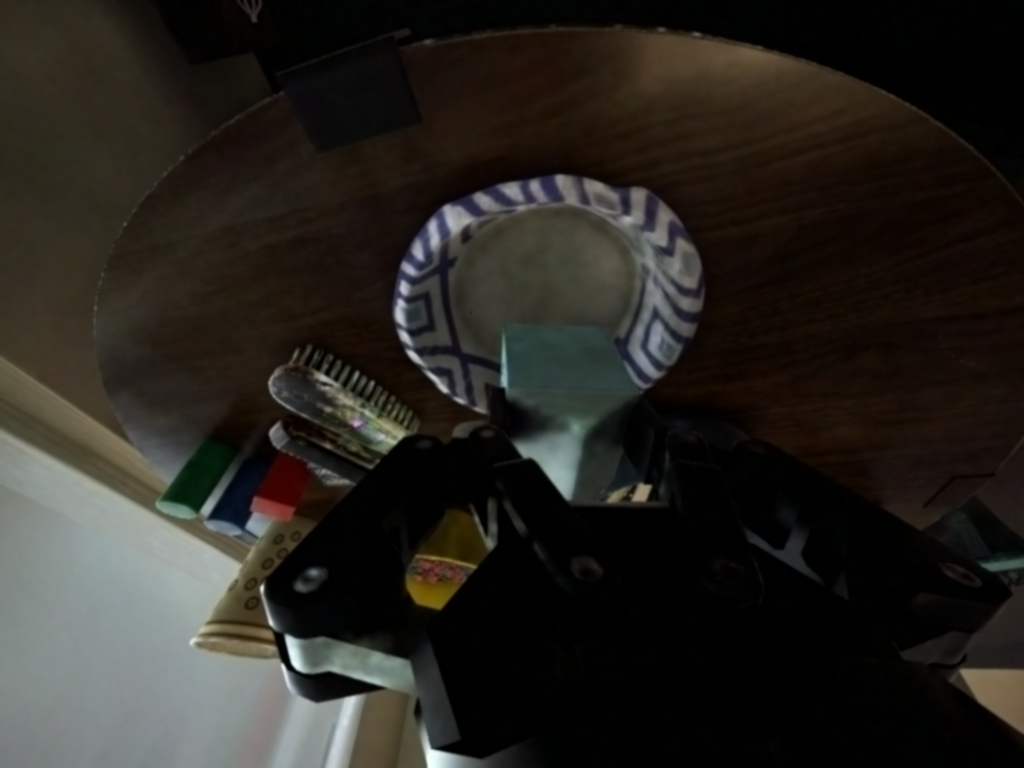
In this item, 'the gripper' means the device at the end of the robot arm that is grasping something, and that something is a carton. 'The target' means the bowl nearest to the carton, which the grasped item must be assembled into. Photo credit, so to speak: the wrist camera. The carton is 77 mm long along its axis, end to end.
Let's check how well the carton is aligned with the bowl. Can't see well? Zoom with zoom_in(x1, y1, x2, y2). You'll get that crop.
zoom_in(270, 90, 760, 580)
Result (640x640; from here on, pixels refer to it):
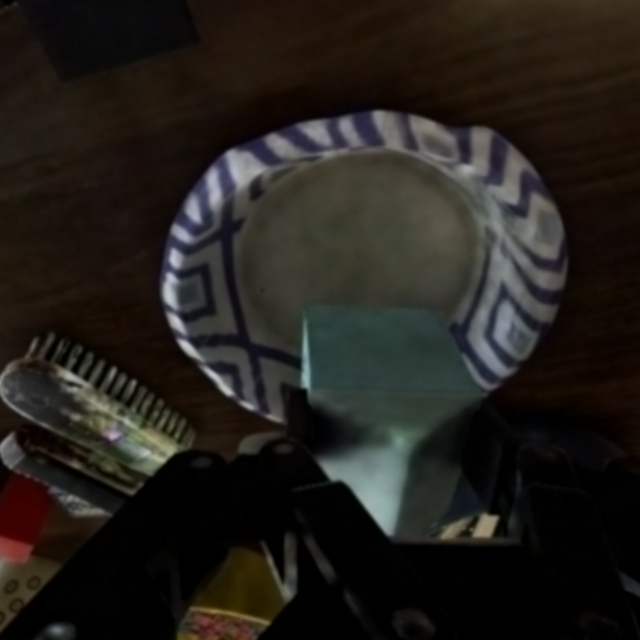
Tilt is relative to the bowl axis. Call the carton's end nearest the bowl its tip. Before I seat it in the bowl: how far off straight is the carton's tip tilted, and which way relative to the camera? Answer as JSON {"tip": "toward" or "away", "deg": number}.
{"tip": "away", "deg": 8}
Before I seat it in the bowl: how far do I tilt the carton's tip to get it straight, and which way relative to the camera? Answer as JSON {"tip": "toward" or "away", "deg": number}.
{"tip": "toward", "deg": 8}
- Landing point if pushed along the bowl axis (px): (364, 352)
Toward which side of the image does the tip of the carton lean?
Left
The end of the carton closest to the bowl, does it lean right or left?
It leans left.
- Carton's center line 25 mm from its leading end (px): (372, 401)
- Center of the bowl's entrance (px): (357, 316)
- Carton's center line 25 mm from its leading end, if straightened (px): (365, 408)
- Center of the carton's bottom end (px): (364, 362)
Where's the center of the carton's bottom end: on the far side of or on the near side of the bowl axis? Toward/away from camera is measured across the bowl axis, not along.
Far side
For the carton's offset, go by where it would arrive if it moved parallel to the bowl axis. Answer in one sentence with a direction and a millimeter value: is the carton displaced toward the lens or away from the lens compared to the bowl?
It is displaced 18 mm away from the lens.
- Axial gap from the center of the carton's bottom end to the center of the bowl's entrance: 6 mm
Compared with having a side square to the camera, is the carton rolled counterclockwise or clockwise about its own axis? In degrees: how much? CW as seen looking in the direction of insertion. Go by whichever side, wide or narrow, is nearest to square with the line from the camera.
Clockwise, 15 degrees
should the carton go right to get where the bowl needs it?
no
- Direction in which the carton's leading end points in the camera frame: [-0.04, -0.59, 0.80]
